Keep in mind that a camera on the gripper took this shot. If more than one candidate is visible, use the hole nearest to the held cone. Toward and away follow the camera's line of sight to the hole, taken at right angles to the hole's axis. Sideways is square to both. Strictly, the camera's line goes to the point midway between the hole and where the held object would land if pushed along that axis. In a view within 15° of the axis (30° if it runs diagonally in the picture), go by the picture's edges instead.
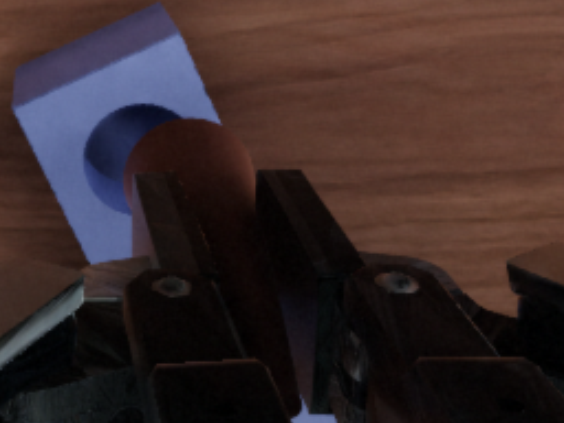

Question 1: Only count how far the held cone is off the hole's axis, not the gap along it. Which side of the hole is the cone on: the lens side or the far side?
the lens side

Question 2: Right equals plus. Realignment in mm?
-7.6 mm
